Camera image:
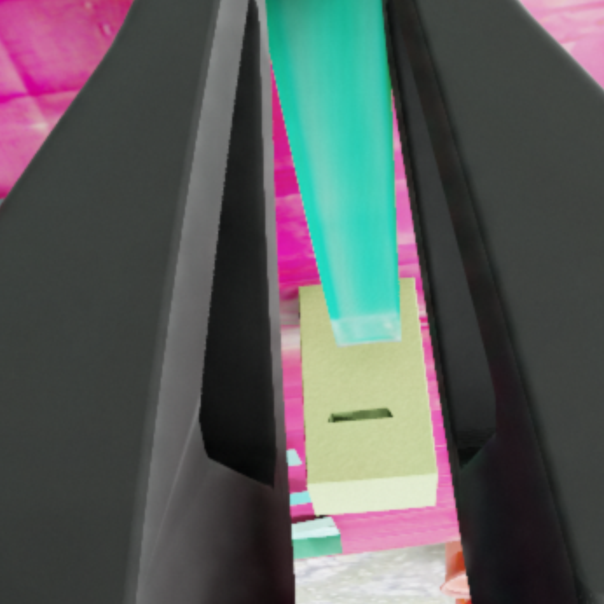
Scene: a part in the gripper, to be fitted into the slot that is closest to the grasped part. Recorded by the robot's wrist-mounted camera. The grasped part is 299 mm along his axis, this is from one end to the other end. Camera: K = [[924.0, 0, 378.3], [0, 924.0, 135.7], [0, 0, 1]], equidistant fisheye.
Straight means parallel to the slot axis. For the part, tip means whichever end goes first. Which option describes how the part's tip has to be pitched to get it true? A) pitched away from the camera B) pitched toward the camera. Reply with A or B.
B
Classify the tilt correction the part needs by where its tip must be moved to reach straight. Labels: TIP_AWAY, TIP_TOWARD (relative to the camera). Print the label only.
TIP_TOWARD
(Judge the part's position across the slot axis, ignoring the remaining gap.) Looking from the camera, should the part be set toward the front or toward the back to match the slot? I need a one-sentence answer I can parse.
It should be set toward the front.
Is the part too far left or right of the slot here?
right
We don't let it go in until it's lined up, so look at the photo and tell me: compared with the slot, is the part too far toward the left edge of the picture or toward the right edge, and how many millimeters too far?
Toward the right edge, 4 mm
